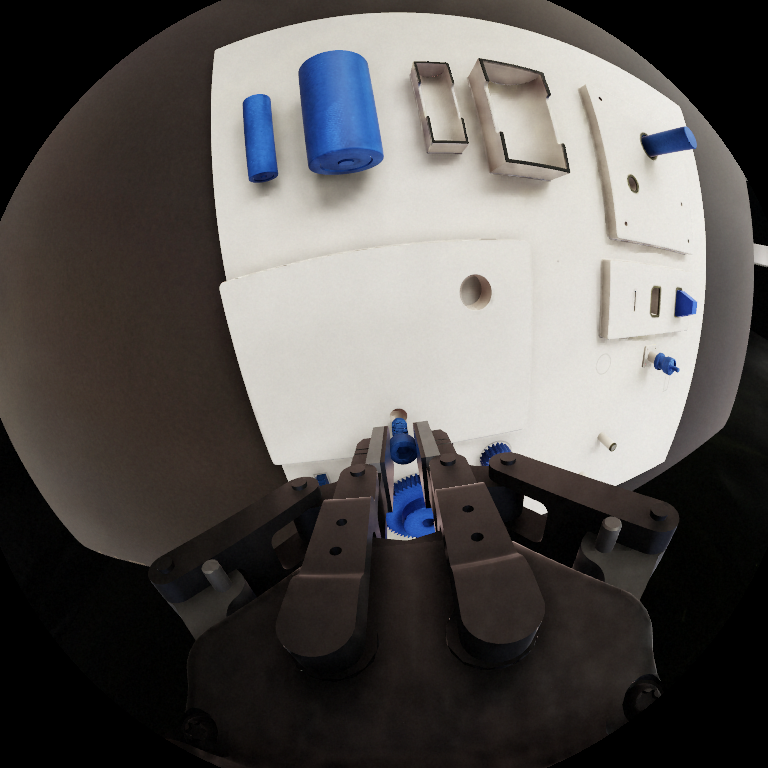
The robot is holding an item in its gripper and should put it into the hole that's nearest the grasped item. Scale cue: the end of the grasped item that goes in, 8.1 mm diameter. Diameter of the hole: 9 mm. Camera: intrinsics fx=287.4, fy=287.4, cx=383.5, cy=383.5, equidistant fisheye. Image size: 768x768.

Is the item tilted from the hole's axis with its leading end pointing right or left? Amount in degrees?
1° right
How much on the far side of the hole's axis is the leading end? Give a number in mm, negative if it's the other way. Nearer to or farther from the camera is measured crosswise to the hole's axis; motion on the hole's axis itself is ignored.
4
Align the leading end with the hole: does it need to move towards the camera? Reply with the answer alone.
yes
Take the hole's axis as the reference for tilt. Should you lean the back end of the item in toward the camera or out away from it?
away
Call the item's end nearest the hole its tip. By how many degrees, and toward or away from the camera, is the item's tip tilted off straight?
4 degrees, away from the camera.
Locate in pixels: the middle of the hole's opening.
(398, 416)
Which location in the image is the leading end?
(399, 424)
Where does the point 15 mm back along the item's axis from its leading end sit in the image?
(401, 438)
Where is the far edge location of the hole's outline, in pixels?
(399, 423)
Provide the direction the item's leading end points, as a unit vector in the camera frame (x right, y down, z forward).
[-0.03, -0.33, 0.94]
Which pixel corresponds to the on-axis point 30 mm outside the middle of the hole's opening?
(405, 450)
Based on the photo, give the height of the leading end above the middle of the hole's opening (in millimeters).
1
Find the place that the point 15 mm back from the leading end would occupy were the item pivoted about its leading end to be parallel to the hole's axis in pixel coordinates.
(402, 440)
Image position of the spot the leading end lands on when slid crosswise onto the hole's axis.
(398, 417)
